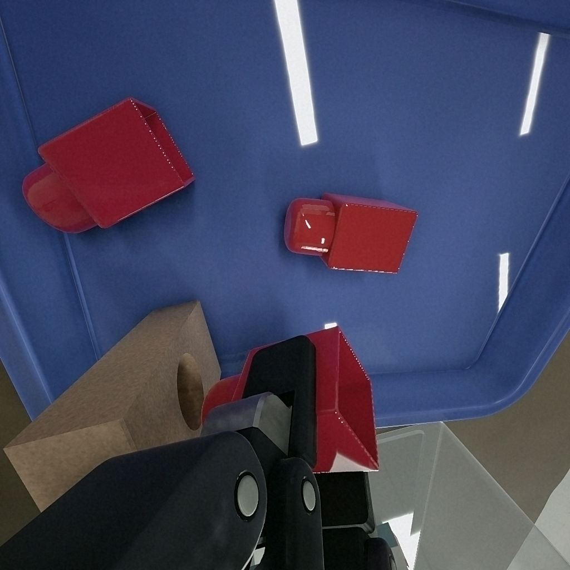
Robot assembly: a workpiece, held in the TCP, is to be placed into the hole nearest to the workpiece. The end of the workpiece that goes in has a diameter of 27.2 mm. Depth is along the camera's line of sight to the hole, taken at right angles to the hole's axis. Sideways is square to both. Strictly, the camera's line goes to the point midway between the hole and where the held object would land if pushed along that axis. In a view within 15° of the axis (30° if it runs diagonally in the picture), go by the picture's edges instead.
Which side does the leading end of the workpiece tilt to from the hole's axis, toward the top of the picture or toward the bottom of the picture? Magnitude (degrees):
2 deg up
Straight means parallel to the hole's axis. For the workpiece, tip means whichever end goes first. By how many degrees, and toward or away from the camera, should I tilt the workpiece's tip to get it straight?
29 degrees, toward the camera.
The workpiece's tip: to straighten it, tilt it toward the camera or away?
Toward, by 29°.
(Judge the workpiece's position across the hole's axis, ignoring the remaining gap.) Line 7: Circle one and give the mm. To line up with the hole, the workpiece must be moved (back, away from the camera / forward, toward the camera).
Back, away from the camera, 5.5 mm
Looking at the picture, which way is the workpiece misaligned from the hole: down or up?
Down
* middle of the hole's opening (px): x=192, y=390
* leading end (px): x=220, y=414
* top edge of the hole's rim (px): x=187, y=353
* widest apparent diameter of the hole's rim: 78 px
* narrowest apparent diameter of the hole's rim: 26 px
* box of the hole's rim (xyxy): [177, 353, 204, 430]
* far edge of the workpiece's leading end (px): x=239, y=409
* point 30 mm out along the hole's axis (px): x=259, y=373
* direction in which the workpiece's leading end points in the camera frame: [-0.85, 0.32, 0.41]
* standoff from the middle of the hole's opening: 12.0 mm
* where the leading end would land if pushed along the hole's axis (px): x=190, y=422
